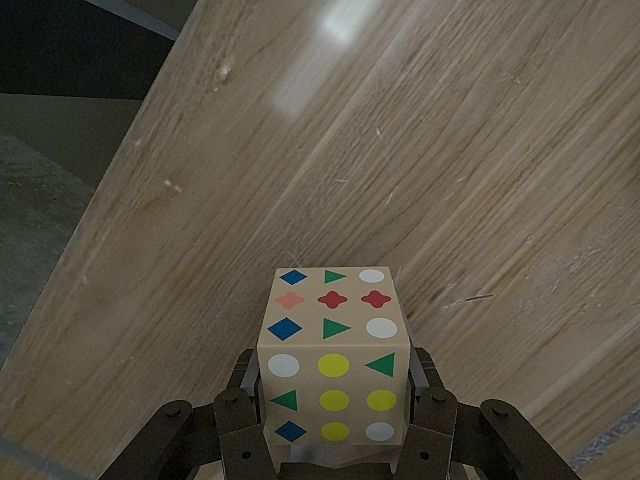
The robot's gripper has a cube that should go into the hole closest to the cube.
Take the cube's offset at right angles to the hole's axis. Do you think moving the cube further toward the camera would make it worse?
Yes
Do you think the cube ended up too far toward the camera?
Yes
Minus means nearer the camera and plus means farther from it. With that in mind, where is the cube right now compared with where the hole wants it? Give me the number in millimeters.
-4 mm
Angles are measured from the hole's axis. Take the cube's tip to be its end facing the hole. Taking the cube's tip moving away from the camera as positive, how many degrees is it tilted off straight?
13°
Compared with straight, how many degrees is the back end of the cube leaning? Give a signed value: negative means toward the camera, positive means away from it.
-13°
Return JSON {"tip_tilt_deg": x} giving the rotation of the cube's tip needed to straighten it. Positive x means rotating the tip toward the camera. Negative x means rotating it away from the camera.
{"tip_tilt_deg": 13}
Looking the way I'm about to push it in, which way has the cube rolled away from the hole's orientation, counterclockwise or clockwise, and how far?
Clockwise, 2°.
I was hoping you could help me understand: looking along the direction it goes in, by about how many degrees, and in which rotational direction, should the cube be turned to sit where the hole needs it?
2° counterclockwise
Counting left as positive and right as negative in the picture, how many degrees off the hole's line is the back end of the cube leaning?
-17°
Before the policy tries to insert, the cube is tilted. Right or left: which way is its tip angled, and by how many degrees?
Left, 17 degrees
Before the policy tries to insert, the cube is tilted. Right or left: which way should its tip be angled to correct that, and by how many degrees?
Right, 17 degrees
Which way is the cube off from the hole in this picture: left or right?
left
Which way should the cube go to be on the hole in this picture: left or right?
right
